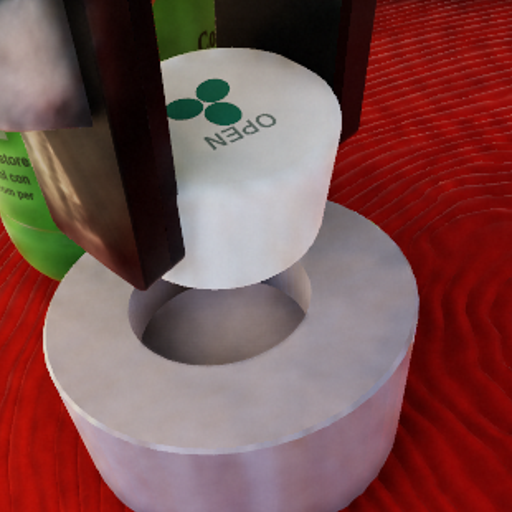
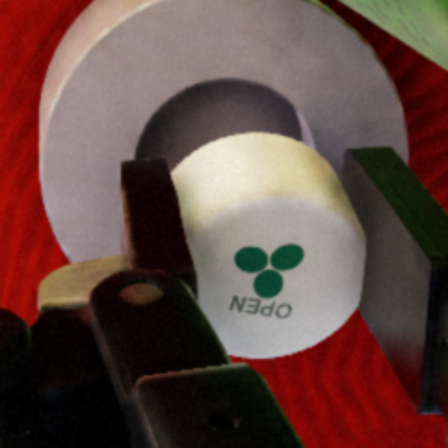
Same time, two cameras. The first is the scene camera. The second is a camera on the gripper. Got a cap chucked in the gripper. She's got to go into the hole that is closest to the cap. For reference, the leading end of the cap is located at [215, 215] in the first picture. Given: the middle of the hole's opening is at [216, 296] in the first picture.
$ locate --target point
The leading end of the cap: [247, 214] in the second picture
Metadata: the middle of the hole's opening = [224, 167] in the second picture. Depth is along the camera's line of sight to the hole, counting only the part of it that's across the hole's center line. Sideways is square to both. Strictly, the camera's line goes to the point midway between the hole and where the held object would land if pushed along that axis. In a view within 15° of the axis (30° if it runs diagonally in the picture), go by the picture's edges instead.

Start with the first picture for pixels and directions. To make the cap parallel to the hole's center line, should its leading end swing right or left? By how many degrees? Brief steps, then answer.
Leading end at [215, 215]
10 mm back along its center line: [217, 159]
If it were straight, that would be at [207, 154]
The difference has a component of 9.1 px right
At about 7.55 px/mm, that's 9.1 / 7.55 = 1.2 mm
Its tail end leans asin(1.2 / 10) = 7° that way, so its leading end points left
Answer: right, 7°
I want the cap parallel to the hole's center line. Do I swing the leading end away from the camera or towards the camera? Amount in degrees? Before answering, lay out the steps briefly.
If it were straight, the cap would be seen about 54° from end-on
It's seen about 46° from end-on
Its tail end leans 54 - 46 = 8° towards the camera, so its leading end points away from the camera
Answer: towards, 8°
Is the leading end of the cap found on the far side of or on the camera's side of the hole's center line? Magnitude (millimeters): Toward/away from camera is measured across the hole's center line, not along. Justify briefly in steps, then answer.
The first picture: leading end at [215, 215], hole at [216, 296]
The second picture: leading end at [247, 214], hole at [224, 167]
Let g be the gap along the axis, d the offset away from the first picture's camera, and s the offset to the right in the first picture
s ≈ 1.9 mm
In the first picture it looks 11.8 mm out along the axis: 0.73 g + 0.68 d - 0.01 s = 11.8
In the second picture it looks -0.2 mm across the axis (right is positive): 0.89 d + 0.46 s = -0.2
Solving: g = 17.3 mm, d = -1.2 mm
Answer: camera's side, 1.2 mm
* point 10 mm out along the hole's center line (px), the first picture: [208, 250]
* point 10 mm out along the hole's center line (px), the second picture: [234, 186]
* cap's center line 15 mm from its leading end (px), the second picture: [265, 269]
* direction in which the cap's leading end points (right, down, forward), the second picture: [-0.04, -0.44, 0.90]
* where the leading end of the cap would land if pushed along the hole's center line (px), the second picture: [229, 178]
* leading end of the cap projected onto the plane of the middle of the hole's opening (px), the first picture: [227, 299]
